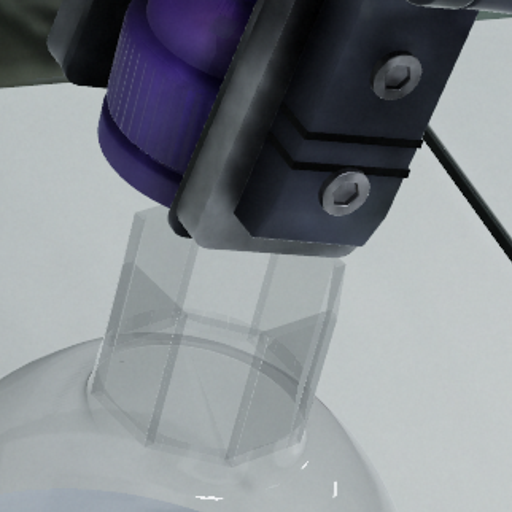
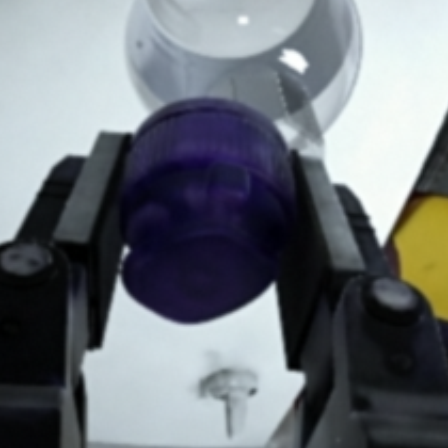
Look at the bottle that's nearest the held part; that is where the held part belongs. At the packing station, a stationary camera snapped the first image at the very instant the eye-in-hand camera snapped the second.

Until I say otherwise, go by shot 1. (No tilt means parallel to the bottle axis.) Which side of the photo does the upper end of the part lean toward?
The left.
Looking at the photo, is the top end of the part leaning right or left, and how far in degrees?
Left, 2°
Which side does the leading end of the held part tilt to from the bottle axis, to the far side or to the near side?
near side
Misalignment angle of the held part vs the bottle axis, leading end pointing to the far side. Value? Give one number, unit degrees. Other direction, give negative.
-3
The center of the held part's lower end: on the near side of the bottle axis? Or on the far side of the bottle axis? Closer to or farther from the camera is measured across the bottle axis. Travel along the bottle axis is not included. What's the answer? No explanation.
far side
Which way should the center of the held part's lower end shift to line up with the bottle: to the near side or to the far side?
near side
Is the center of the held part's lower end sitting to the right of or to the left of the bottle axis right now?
left
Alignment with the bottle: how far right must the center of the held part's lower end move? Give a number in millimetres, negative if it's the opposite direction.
3.5
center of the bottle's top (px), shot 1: [236, 263]
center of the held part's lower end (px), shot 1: [233, 154]
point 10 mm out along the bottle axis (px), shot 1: [254, 193]
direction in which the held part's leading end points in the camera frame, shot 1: [-0.18, 0.80, 0.58]
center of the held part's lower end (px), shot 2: [208, 167]
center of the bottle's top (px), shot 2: [266, 170]
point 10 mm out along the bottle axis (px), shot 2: [272, 203]
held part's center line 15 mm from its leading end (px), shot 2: [205, 222]
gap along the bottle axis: 5.4 mm
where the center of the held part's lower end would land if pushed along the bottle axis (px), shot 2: [207, 149]
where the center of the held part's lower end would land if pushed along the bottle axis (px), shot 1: [223, 191]
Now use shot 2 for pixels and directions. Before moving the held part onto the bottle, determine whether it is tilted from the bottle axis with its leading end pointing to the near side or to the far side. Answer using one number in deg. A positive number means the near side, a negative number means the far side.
-1
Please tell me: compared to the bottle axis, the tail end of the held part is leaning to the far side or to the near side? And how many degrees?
1 degree to the near side
